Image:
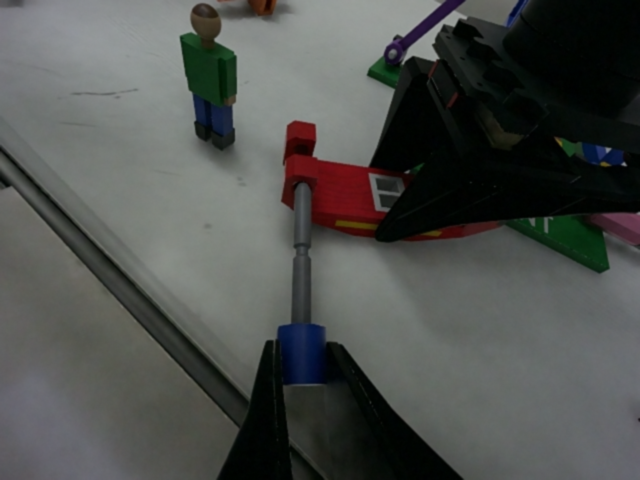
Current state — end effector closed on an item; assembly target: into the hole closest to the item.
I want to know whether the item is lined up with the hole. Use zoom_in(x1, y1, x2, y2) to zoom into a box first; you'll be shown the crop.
zoom_in(220, 100, 380, 260)
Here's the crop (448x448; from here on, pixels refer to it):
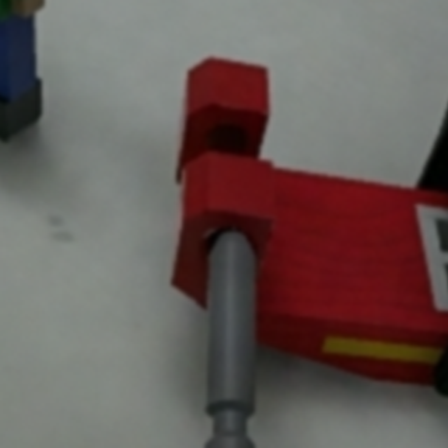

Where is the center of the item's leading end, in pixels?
(232,239)

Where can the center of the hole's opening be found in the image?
(227,143)

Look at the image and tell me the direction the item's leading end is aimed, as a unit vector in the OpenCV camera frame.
[-0.02, -0.88, 0.47]

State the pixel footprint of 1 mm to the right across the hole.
5.0

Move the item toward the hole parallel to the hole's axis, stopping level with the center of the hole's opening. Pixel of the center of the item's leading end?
(231,129)

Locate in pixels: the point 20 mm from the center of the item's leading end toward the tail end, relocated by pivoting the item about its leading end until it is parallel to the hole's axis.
(233,328)

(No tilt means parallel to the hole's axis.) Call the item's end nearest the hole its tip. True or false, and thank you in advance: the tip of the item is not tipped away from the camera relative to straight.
True

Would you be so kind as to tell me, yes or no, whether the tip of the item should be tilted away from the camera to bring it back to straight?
Yes

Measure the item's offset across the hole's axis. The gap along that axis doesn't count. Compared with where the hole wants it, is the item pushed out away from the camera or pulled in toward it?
Pulled in
